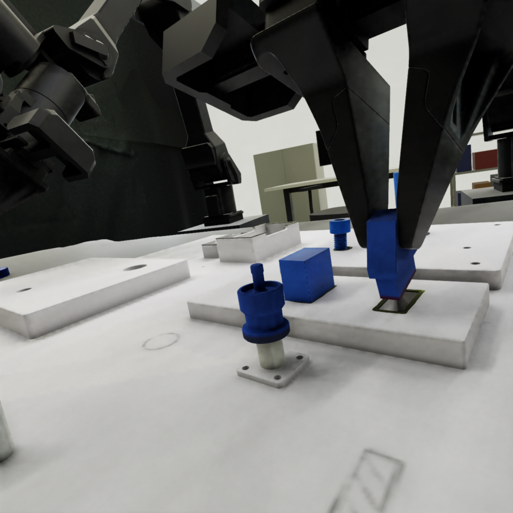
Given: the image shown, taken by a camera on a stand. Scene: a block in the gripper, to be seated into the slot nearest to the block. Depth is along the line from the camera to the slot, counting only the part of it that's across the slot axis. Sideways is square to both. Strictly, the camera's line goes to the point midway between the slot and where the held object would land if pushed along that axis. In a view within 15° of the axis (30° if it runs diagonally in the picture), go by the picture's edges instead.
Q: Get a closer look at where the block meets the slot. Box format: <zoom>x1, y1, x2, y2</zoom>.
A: <zoom>320, 150, 510, 340</zoom>
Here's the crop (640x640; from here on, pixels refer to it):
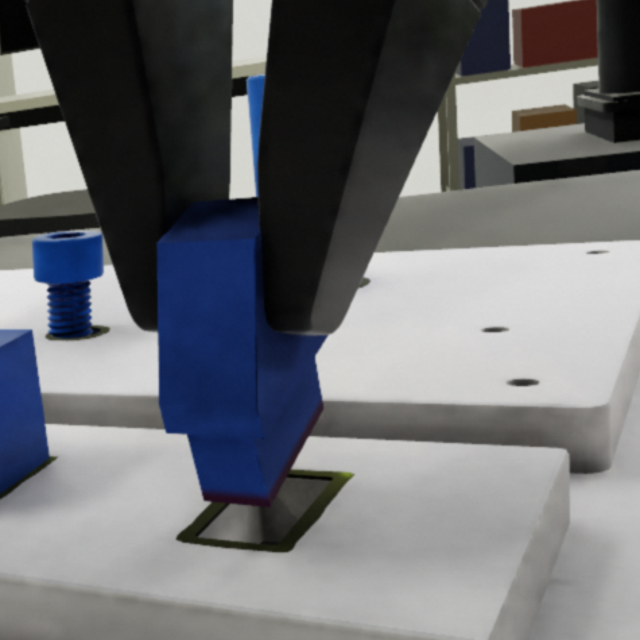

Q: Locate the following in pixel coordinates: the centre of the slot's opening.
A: (266, 506)

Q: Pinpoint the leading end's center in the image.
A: (264, 454)

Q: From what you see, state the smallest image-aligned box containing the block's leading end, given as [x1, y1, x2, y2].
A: [201, 406, 324, 509]

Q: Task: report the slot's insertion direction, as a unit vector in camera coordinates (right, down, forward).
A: [0.16, 0.97, 0.20]

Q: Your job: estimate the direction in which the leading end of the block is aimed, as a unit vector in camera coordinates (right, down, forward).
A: [0.32, 0.87, 0.38]

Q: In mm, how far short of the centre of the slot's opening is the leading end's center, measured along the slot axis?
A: 7.4 mm

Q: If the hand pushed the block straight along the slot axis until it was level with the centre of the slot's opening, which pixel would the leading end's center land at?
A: (270, 521)

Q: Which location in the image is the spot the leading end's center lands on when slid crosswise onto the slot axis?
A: (260, 440)

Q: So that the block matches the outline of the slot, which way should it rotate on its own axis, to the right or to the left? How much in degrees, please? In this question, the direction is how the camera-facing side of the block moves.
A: right, 1.2 deg

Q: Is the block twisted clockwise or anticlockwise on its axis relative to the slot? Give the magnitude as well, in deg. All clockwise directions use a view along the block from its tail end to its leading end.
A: clockwise, 1.2 deg

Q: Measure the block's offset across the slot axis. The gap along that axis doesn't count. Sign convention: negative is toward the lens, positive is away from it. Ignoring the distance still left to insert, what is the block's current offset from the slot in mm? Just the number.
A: -4.5

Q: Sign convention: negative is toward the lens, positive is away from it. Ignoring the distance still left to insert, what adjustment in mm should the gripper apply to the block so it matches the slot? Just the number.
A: 4.5

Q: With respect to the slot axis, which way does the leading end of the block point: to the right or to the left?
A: right

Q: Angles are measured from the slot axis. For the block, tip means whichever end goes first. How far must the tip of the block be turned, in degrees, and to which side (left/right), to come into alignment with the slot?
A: 5.0 degrees, left

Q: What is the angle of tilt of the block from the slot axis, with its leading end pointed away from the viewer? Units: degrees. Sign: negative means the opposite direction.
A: +13.7
